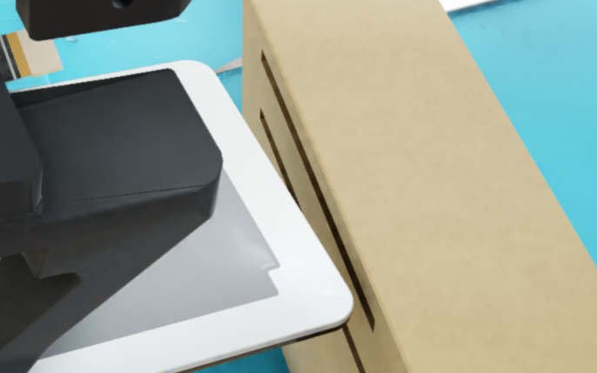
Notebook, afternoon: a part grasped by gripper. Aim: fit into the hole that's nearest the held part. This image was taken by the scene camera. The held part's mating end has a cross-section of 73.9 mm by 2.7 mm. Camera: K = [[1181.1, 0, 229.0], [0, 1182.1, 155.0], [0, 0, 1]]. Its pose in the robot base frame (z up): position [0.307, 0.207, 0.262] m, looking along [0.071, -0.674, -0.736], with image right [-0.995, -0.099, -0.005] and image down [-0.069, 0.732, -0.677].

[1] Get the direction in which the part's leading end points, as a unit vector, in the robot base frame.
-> [-0.86, -0.48, -0.14]
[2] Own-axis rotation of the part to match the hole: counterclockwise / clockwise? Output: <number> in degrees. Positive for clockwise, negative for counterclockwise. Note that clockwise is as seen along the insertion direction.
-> 1
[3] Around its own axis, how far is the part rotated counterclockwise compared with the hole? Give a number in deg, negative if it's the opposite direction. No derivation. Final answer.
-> 1
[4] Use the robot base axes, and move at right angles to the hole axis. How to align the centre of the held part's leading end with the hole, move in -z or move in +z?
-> -z
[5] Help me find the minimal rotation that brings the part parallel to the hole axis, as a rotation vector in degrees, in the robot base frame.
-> [-3, 8, -9]
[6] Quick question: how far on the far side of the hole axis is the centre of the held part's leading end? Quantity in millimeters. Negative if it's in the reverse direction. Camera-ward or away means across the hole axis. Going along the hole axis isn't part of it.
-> -5
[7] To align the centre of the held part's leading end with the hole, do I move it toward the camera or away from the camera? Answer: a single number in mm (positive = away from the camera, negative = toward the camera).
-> 5
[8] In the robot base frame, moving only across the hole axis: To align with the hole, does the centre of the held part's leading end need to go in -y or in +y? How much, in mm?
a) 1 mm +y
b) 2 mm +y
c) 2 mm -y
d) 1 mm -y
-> c
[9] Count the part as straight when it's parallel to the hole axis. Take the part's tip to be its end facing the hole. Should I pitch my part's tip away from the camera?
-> No.
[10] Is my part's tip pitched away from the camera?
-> Yes.
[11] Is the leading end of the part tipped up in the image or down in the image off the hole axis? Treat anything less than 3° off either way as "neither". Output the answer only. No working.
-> neither
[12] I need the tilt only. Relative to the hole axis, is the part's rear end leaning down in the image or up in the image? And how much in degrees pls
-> Down, 1°
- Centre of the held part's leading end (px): [277, 176]
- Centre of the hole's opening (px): [311, 176]
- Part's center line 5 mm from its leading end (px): [254, 181]
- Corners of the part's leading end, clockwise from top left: [210, 62], [360, 304], [357, 313], [208, 71]
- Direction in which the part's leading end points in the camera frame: [0.91, -0.20, 0.37]
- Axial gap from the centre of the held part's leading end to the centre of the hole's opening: 8 mm
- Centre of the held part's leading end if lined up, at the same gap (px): [273, 184]
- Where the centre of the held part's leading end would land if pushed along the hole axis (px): [316, 168]
